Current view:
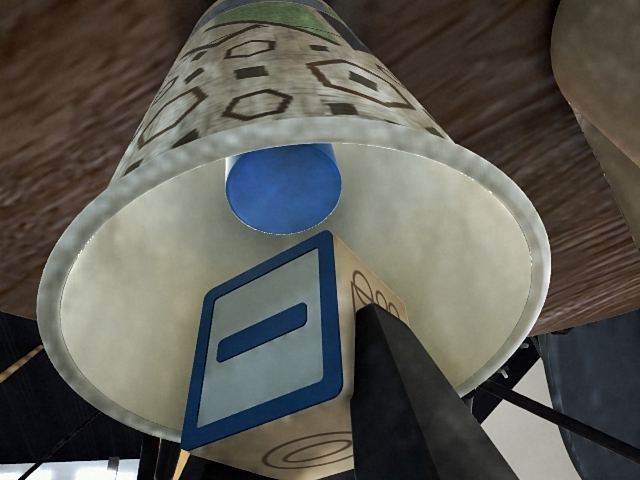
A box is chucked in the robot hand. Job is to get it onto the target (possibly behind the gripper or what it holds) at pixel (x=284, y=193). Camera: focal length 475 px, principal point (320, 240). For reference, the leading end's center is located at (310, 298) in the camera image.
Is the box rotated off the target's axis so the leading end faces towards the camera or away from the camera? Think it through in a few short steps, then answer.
Leading end at (310, 298)
20 mm back along its center line: (320, 393)
If it were straight, that would be at (324, 387)
The difference has a component of 5.4 px away from the camera
At about 2.93 px/mm, that's 5.4 / 2.93 = 1.8 mm
Its rear end leans asin(1.8 / 20) = 5° that way, so its leading end points towards the camera
Answer: Towards

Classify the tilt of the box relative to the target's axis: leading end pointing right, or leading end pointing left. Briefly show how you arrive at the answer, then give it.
Leading end at (310, 298)
20 mm back along its center line: (320, 393)
If it were straight, that would be at (324, 387)
The difference has a component of 5.0 px left
At about 5.79 px/mm, that's 5.0 / 5.79 = 0.9 mm
Its rear end leans asin(0.9 / 20) = 3° that way, so its leading end points right
Answer: Right

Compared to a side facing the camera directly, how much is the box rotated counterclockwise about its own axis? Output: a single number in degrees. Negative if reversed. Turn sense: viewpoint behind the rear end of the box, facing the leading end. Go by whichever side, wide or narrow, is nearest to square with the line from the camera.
31

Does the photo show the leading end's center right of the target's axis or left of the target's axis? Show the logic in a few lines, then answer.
Leading end at (310, 298), target at (284, 193)
Gap along the axis ≈ 34.6 mm
Pushed straight on, it lands at (294, 193)
Its miss has a component of 9.9 px right
Scale that way ≈ 3.94 px/mm
Offset = 9.9 / 3.94 = 2.5 mm
Answer: Right

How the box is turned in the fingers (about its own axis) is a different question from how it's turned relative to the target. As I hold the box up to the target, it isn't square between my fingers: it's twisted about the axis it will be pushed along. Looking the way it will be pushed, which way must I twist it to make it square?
Counterclockwise

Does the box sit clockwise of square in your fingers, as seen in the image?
Yes
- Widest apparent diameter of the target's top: 117 px
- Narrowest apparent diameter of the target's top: 93 px
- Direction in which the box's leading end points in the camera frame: [-0.09, -0.75, 0.66]
